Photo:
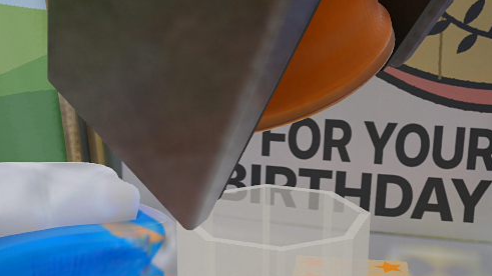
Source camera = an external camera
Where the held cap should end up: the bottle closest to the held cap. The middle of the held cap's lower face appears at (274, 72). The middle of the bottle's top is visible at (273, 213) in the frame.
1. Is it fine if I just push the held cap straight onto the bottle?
No. Swing the held cap's top 18° to the right and 14° further from the camera, pivoting on its bottom. Then guide it straight on.
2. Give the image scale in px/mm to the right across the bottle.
6.8
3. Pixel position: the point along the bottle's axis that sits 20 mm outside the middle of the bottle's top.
(277, 80)
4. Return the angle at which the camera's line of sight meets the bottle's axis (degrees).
70°
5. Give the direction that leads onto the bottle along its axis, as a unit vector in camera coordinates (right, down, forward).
[0.01, 0.94, 0.33]
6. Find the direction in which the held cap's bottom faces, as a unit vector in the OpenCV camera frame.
[0.34, 0.80, 0.50]
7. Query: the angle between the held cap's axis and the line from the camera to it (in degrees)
65°
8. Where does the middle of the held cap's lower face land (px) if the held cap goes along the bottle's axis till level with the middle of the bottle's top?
(270, 215)
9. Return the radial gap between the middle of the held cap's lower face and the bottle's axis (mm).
1 mm
